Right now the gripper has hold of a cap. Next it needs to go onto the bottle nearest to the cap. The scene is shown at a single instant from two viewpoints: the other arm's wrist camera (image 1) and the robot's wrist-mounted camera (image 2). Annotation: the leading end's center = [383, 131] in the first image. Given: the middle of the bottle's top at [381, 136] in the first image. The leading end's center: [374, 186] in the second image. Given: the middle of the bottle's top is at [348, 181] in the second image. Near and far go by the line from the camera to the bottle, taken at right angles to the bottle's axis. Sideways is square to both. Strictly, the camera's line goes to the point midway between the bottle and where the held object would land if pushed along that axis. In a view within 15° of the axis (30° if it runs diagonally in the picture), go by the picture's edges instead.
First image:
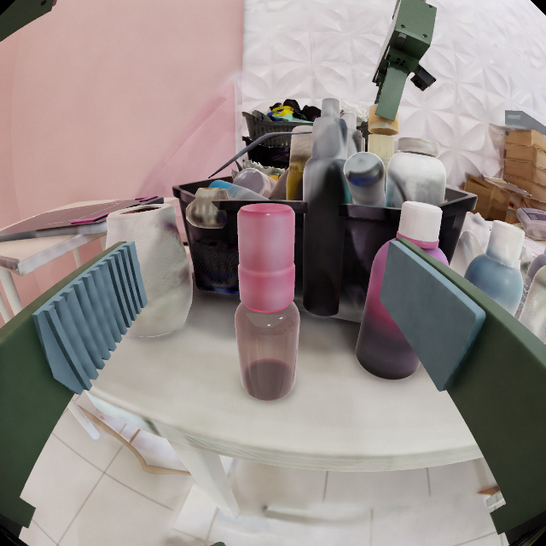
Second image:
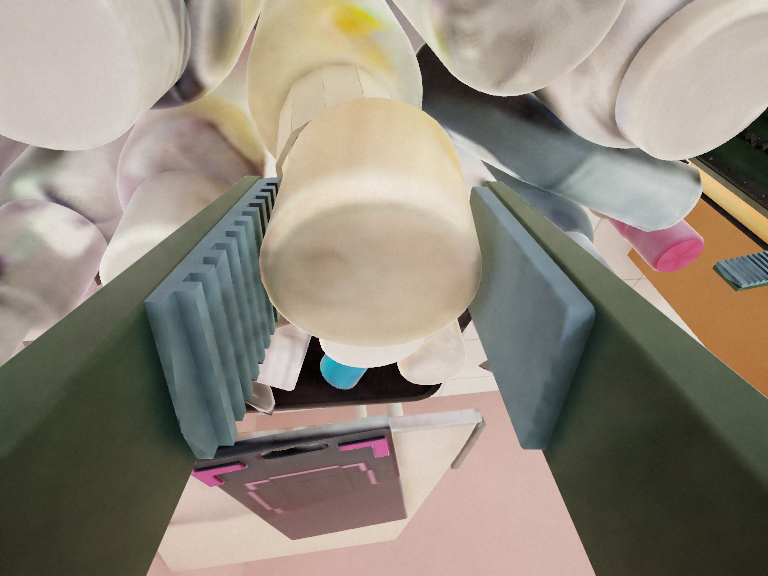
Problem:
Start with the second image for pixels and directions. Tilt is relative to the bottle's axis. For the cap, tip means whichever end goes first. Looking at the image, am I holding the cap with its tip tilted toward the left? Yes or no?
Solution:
No

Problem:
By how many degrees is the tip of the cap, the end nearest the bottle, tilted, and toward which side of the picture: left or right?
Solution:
7.2° to the right

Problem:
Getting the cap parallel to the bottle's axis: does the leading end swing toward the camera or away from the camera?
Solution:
Toward

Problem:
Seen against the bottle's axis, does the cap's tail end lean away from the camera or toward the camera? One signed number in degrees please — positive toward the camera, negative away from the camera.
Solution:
1.5

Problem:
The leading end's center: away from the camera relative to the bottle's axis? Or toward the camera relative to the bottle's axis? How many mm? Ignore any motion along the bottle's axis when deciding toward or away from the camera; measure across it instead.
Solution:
Toward, 0.7 mm

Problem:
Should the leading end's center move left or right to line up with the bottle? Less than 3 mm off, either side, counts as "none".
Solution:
Left

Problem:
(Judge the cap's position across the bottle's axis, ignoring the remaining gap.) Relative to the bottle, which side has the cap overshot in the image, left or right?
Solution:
Right
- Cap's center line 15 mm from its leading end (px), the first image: [383, 120]
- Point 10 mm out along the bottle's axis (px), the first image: [381, 128]
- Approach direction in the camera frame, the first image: [0.00, 0.91, 0.42]
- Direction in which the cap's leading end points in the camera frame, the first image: [-0.03, 0.95, 0.30]
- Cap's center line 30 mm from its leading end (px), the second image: [374, 278]
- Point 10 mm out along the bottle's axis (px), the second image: [351, 205]
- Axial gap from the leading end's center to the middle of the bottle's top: 5.4 mm
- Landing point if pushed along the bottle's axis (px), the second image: [372, 174]
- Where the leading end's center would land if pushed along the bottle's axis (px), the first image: [383, 135]

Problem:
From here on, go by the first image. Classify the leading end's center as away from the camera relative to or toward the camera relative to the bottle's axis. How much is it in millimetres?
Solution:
Toward, 5.3 mm

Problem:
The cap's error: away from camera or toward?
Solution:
Toward the camera.
